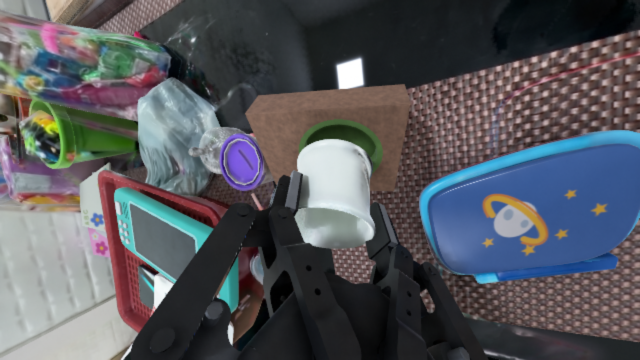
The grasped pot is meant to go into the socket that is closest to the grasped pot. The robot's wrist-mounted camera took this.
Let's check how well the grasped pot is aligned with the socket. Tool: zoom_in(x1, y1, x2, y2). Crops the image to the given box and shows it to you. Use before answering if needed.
zoom_in(250, 90, 440, 280)
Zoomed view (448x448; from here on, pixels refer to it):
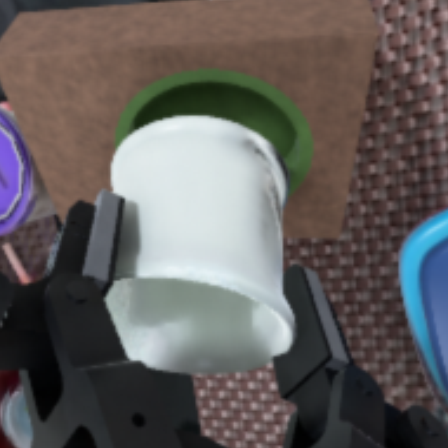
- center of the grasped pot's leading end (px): x=199, y=180
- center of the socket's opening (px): x=210, y=155
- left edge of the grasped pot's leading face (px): x=113, y=170
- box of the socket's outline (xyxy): [126, 81, 300, 213]
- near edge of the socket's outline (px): x=220, y=80
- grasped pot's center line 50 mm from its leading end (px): x=183, y=300
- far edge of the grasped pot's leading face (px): x=193, y=231
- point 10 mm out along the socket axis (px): x=208, y=173
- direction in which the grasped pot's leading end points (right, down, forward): [0.14, -0.78, 0.61]
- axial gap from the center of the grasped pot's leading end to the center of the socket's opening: 15.1 mm
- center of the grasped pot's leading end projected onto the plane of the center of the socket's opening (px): x=202, y=153
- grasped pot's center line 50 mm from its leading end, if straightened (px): x=183, y=294
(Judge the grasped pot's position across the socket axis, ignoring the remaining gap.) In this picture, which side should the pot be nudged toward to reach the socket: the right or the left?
It should be nudged toward the right.
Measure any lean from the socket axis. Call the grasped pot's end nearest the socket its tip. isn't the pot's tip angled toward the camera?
yes
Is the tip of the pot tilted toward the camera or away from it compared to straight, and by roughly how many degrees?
Toward the camera, 4°
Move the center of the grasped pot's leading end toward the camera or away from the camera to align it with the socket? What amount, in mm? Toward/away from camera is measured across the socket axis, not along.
away, 0.5 mm
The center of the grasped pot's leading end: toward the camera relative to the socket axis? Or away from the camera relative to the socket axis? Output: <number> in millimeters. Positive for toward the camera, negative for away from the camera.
0.5
